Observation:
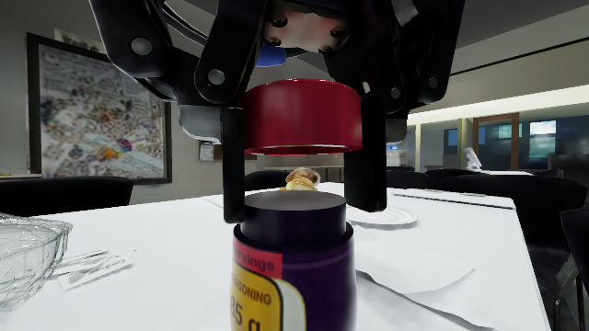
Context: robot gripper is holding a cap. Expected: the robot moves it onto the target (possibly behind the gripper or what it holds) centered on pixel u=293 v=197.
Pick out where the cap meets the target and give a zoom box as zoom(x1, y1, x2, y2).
zoom(220, 80, 400, 260)
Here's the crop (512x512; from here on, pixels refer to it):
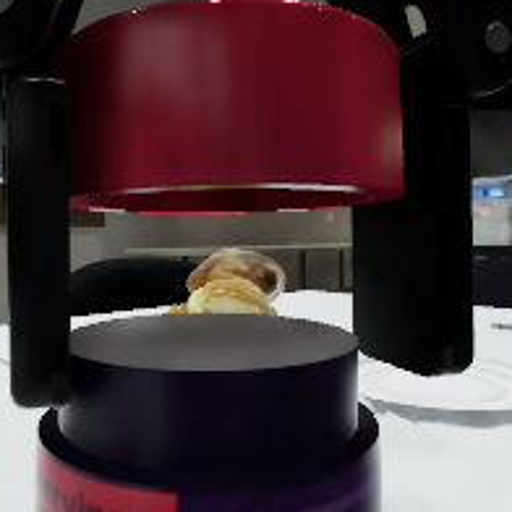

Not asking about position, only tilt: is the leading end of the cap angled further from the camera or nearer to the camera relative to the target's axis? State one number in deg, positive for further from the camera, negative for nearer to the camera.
-1.4

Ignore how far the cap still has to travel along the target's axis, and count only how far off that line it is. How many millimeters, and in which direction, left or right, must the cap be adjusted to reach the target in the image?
2.8 mm, left

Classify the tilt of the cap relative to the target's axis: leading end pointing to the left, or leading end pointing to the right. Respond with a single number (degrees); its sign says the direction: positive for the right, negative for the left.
1.0

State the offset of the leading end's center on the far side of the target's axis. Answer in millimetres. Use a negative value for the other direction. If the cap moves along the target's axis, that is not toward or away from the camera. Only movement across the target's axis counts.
3.8
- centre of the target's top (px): [208, 333]
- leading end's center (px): [227, 203]
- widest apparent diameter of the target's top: 298 px
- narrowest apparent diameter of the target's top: 58 px
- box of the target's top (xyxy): [59, 312, 357, 370]
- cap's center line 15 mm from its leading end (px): [225, 104]
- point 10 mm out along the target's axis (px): [208, 264]
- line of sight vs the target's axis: 79.4 degrees
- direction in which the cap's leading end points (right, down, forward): [0.02, 1.00, -0.01]
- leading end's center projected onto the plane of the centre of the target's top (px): [227, 329]
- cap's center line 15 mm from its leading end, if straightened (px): [227, 103]
